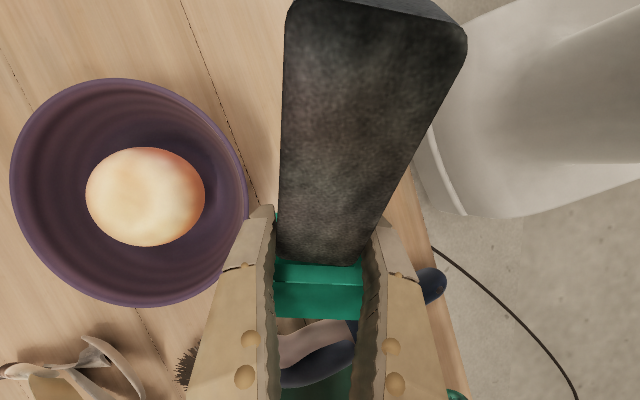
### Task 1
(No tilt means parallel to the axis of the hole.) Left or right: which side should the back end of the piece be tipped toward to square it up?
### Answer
Left

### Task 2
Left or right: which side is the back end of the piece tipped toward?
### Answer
Right

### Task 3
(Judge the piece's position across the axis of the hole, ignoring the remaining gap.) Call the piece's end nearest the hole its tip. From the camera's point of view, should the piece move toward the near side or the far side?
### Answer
Toward the far side.

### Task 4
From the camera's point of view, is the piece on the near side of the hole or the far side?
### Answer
The near side.

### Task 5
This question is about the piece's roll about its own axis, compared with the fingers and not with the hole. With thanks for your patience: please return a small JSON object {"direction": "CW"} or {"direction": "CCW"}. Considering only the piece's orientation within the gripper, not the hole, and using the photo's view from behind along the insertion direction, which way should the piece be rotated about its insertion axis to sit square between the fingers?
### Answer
{"direction": "CCW"}

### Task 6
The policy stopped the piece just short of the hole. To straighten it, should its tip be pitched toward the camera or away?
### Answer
Its tip should be pitched toward the camera.

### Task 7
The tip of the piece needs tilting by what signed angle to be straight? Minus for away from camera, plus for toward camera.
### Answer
+10°

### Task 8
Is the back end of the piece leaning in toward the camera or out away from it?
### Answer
toward
